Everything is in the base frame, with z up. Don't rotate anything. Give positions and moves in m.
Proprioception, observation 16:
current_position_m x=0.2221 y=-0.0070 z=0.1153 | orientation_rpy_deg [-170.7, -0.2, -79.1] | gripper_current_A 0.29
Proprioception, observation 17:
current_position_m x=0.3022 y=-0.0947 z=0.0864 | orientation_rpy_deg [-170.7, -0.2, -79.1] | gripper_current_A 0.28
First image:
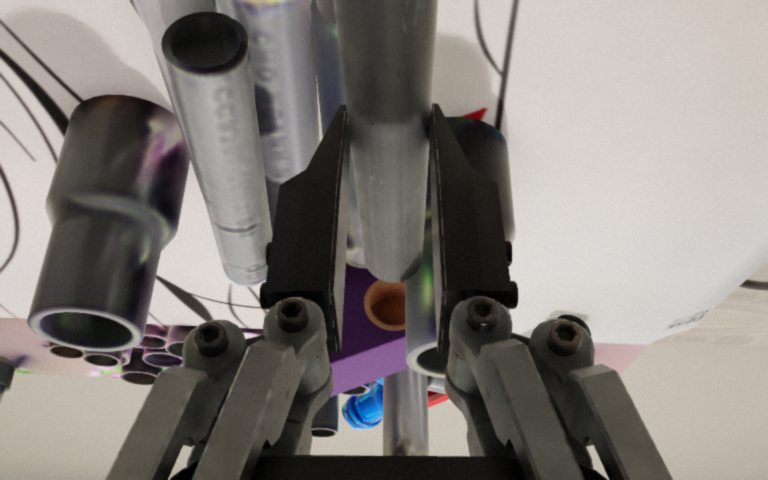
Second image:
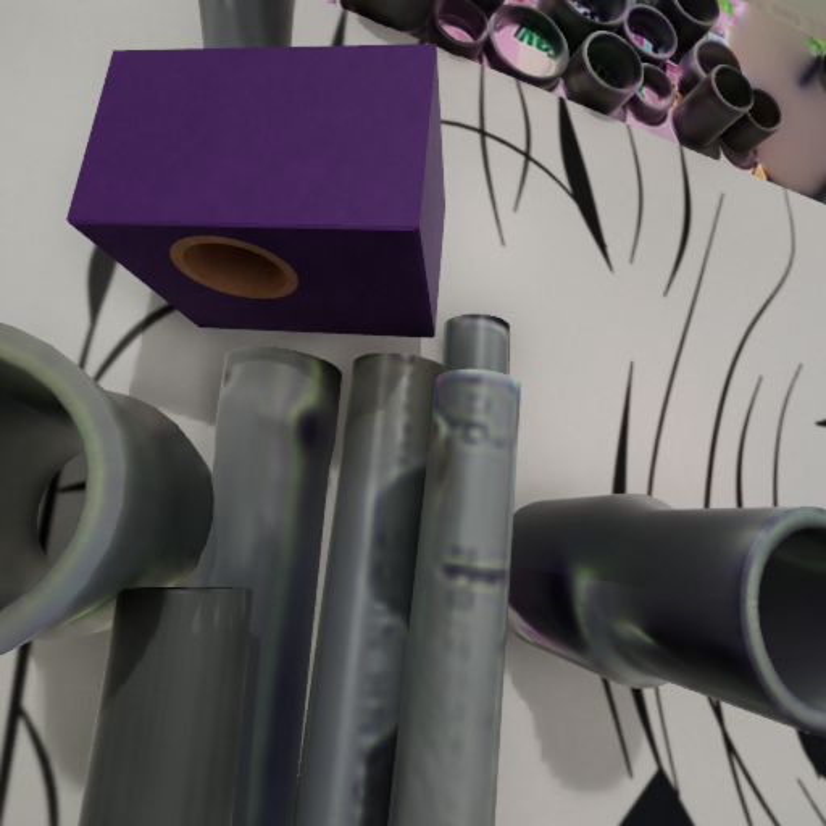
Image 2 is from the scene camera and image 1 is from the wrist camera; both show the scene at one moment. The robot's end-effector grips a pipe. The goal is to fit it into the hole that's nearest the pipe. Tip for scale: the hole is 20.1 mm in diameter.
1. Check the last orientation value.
[-170.7, -0.2, -79.1]
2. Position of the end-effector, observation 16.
x=0.2221 y=-0.0070 z=0.1153
